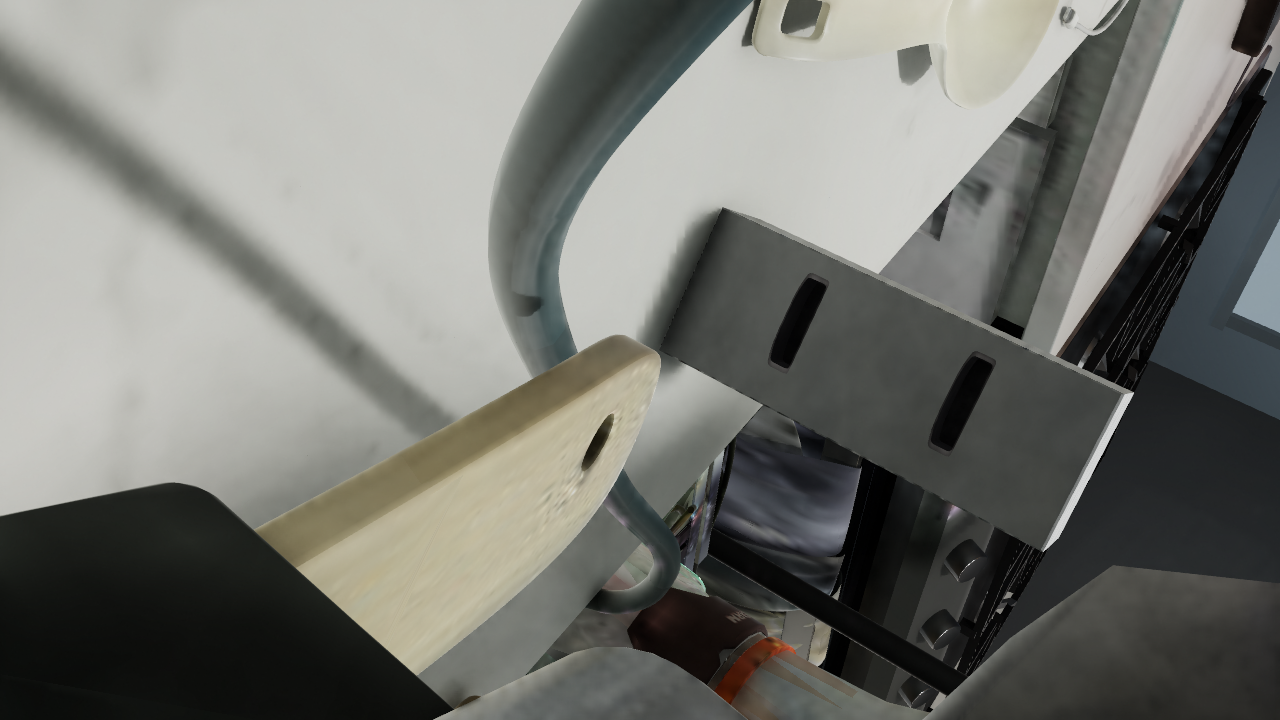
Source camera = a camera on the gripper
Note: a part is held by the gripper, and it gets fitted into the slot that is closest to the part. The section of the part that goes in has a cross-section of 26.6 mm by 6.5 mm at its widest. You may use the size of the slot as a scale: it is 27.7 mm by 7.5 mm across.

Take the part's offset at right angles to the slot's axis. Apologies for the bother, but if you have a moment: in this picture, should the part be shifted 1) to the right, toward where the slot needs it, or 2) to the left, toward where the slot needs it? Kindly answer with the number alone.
2

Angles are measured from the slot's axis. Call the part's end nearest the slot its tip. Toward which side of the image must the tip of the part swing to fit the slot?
Right

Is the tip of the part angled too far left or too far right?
Too far left

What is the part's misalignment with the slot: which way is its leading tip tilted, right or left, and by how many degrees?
Left, 3.5 degrees

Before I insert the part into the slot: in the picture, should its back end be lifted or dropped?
Lifted

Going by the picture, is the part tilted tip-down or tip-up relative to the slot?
tip-up

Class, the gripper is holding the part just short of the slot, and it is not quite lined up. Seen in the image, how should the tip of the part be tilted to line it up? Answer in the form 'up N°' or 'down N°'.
down 12.4°

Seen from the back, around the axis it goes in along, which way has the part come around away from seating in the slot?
Clockwise

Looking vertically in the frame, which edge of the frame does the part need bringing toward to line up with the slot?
The bottom edge

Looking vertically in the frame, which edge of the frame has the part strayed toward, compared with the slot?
The top edge

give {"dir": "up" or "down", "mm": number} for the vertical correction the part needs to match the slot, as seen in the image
{"dir": "down", "mm": 2.7}
